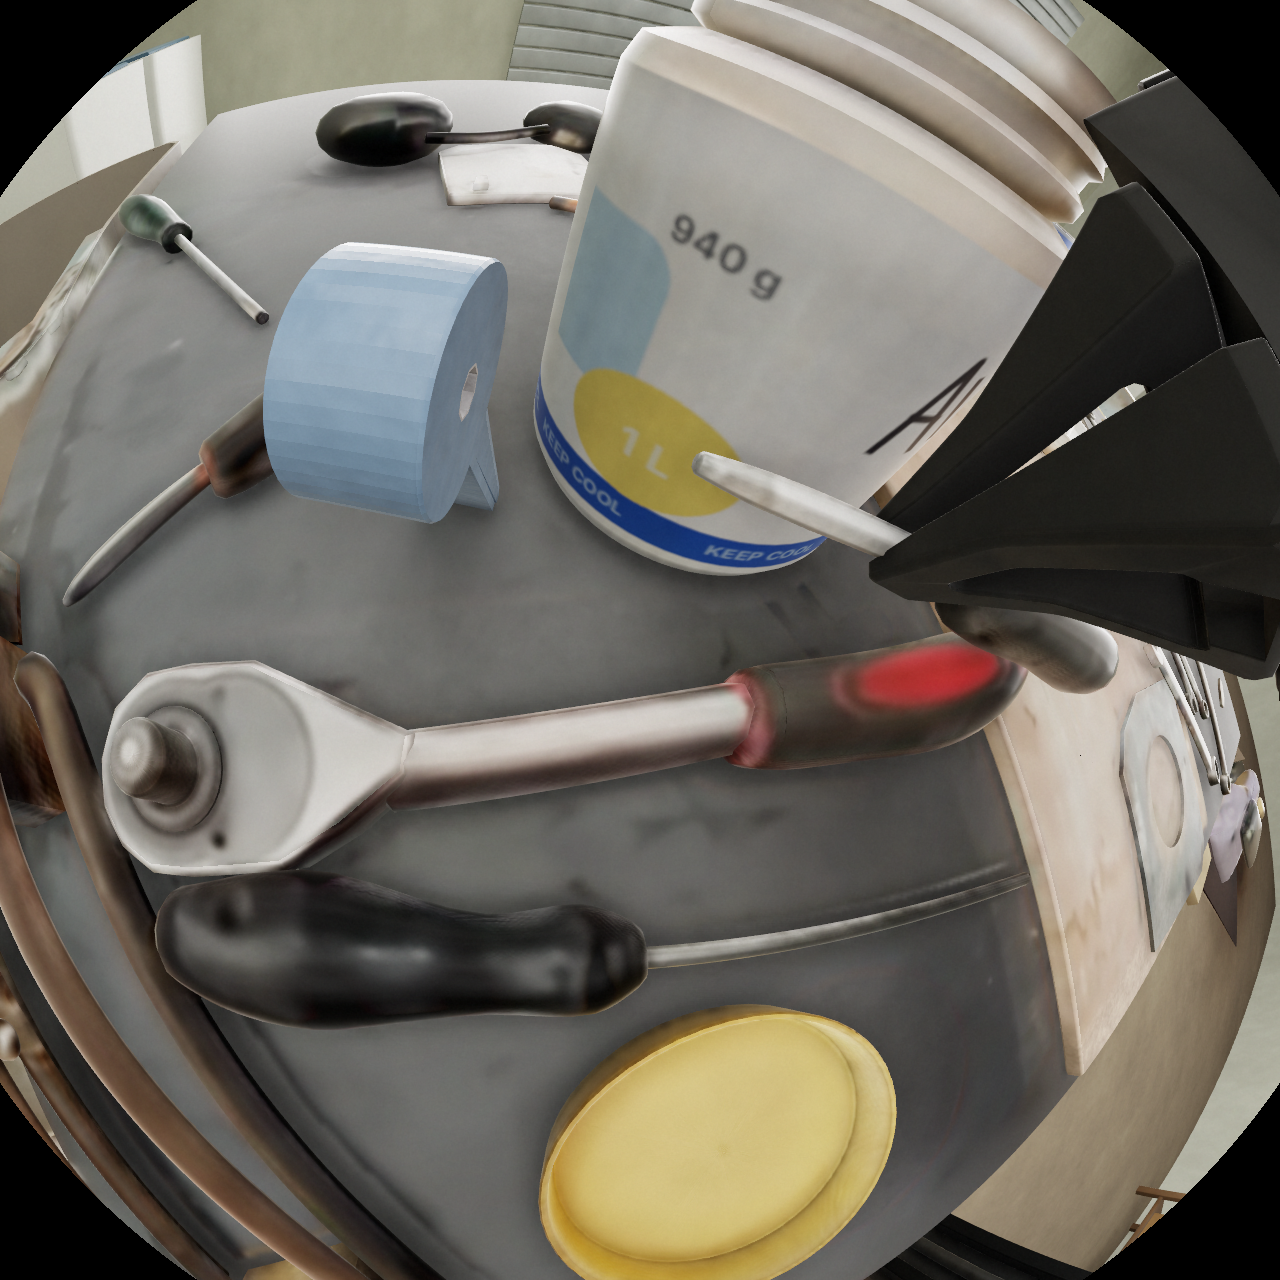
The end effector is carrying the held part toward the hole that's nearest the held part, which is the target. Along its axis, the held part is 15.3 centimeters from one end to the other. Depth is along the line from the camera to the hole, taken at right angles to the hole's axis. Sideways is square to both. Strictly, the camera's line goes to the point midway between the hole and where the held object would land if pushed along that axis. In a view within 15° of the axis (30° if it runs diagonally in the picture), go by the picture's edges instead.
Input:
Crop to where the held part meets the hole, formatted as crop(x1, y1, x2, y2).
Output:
crop(340, 170, 950, 780)
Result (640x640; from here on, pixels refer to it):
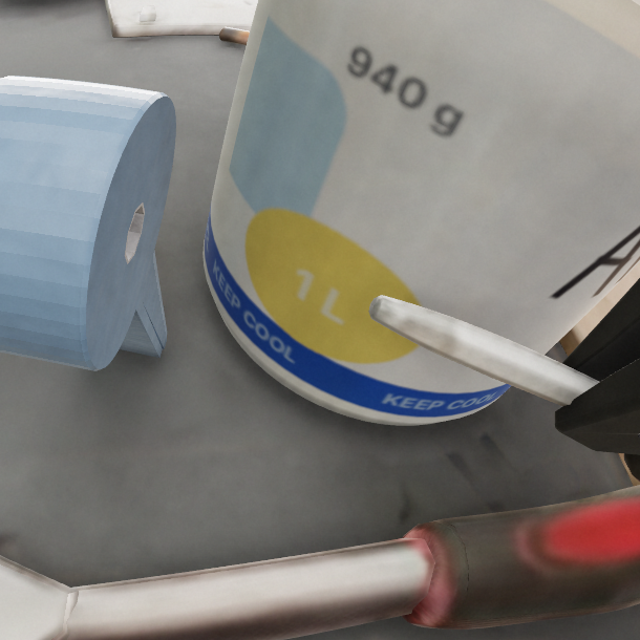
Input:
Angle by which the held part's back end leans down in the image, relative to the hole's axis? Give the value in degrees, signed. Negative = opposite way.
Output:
4
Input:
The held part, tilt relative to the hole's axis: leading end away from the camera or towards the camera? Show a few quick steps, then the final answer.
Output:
Leading end at (373, 305)
30 mm back along its center line: (529, 373)
If it were straight, that would be at (547, 365)
The difference has a component of 13.1 px away from the camera
At about 3.1 px/mm, that's 13.1 / 3.1 = 4.2 mm
Its back end leans asin(4.2 / 30) = 8° that way, so its leading end points towards the camera
Final answer: Towards
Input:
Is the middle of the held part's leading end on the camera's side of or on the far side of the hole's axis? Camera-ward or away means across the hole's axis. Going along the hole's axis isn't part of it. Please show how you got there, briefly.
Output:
Leading end at (373, 305), hole at (134, 233)
Gap along the axis ≈ 34.6 mm
Pushed straight in, it lands at (133, 246)
Its miss has a component of 1.7 px away from the camera
Scale that way ≈ 1.47 px/mm
Offset = 1.7 / 1.47 = 1.2 mm
Final answer: Far side
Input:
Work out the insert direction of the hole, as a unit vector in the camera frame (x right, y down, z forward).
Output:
[-0.96, -0.21, -0.21]
